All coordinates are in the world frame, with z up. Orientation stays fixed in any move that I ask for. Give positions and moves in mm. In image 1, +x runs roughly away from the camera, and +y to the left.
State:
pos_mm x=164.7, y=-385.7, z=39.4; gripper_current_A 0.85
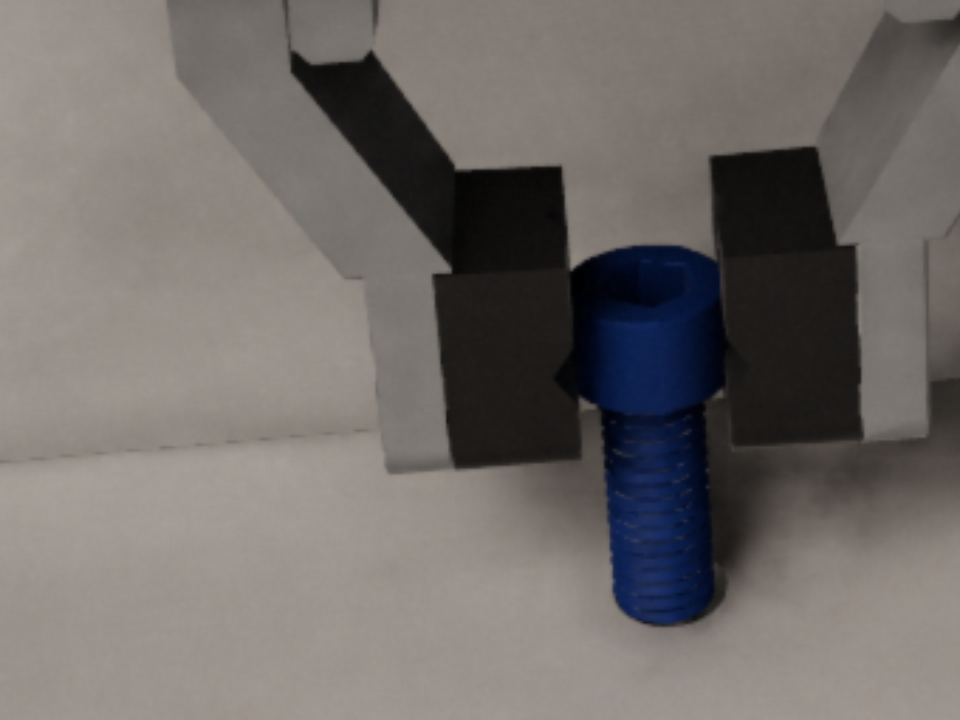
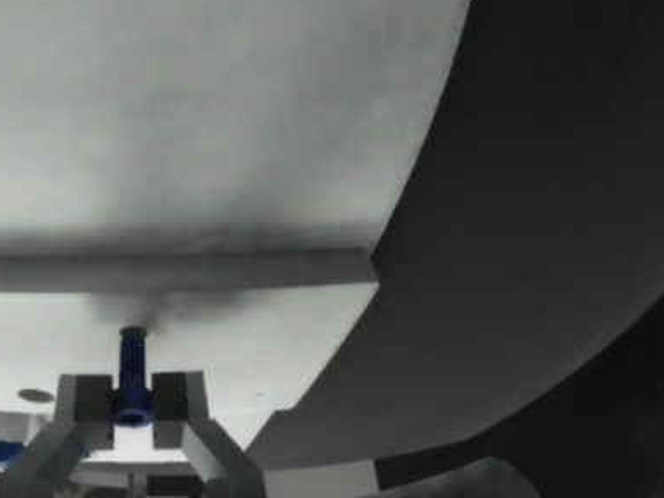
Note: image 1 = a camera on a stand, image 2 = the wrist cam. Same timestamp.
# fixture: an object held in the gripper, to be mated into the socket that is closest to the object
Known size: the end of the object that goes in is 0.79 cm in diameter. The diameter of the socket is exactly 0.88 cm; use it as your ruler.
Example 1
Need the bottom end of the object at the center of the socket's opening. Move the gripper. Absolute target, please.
x=167.2, y=-385.8, z=37.9
